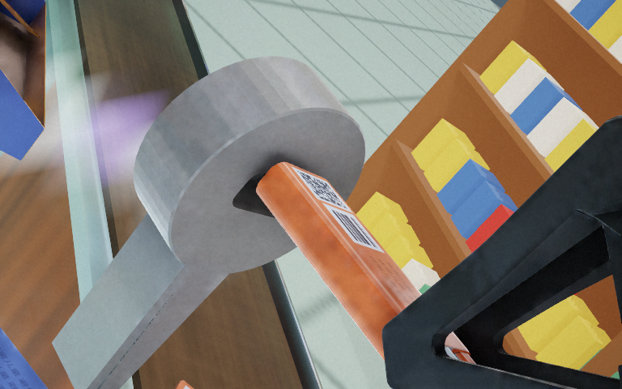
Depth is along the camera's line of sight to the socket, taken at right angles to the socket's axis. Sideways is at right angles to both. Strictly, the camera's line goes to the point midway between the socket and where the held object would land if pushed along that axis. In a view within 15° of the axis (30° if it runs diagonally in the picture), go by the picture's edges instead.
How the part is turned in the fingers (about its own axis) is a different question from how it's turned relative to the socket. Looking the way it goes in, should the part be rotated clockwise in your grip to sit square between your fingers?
No

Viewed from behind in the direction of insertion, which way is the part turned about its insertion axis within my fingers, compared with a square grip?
Clockwise

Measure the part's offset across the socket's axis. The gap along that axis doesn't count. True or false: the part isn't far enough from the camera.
True

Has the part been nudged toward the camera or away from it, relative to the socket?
Toward it

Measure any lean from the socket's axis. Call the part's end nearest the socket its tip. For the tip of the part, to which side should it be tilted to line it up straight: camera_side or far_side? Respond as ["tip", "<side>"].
["tip", "camera_side"]

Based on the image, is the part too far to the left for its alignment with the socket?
No

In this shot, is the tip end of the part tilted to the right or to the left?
It's tilted to the left.

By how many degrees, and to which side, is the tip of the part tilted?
2° to the left

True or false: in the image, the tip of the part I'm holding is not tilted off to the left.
False

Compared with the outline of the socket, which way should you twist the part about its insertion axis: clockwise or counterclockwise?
Twist it counterclockwise.

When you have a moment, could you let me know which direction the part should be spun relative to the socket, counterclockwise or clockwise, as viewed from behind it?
Counterclockwise
